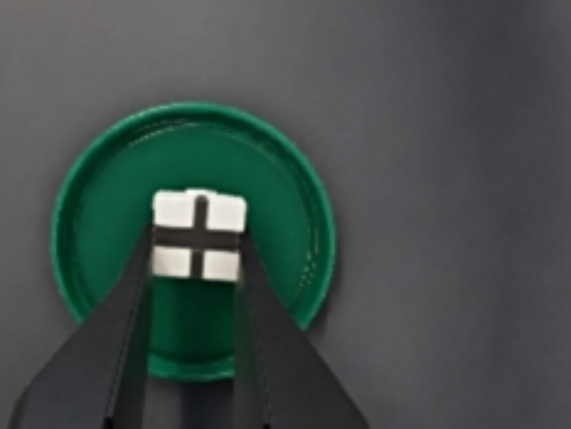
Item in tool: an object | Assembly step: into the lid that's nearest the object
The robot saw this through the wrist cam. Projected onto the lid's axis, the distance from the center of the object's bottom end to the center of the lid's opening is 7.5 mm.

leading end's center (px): (193, 230)
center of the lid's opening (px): (191, 250)
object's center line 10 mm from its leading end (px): (193, 236)
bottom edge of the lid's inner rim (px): (190, 376)
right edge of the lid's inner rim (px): (328, 251)
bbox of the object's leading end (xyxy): [153, 190, 235, 268]
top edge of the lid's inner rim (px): (191, 109)
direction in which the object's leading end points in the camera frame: [0.04, -0.22, 0.97]
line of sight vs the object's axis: 11°
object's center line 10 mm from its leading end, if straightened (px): (192, 236)
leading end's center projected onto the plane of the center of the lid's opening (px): (194, 225)
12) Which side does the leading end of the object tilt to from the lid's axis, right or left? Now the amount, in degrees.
left, 2°
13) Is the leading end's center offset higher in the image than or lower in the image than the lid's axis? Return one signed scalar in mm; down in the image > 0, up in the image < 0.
-7.9
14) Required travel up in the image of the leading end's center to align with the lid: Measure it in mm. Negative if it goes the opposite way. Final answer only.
-7.9
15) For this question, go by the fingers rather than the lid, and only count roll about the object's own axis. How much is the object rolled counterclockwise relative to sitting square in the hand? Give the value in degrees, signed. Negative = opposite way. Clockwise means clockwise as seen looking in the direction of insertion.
-2
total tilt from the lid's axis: 2°
